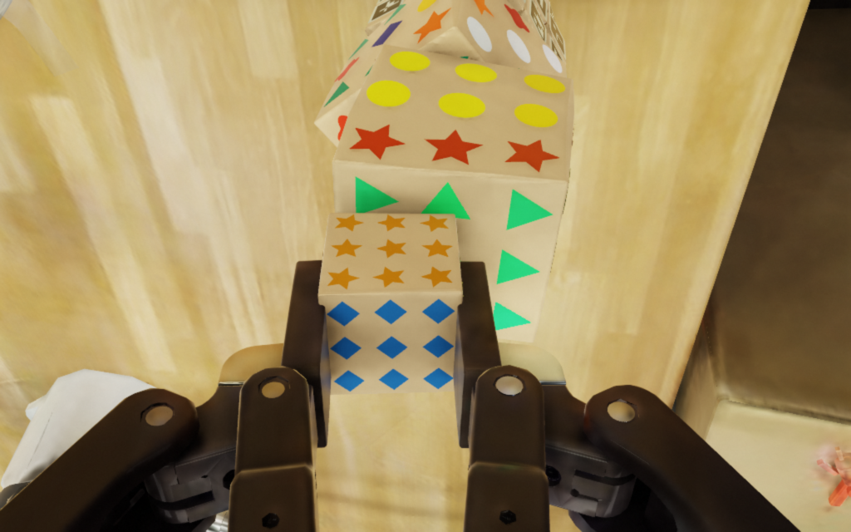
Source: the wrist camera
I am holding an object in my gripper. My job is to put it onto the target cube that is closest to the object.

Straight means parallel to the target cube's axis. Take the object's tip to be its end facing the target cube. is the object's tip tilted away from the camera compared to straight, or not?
yes

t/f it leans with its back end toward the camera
true

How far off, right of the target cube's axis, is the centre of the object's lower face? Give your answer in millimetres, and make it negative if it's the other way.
-12

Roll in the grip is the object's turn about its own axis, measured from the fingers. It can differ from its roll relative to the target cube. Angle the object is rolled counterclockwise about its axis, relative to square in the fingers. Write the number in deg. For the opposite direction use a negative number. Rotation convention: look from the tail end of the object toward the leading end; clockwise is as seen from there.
0.3

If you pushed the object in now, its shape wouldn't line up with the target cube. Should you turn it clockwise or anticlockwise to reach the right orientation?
Turn it clockwise.

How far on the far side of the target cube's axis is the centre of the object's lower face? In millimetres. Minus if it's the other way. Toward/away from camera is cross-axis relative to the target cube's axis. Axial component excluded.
-2

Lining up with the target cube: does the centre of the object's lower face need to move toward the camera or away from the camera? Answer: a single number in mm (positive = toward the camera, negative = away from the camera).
-2

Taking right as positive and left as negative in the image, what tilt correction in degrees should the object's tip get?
8.7°

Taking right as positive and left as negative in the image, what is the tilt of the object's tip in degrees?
-8.7°
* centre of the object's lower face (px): (392,262)
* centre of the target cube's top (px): (441,261)
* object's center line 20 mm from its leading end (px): (392,315)
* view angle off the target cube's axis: 43.0 degrees
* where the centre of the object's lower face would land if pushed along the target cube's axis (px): (396,245)
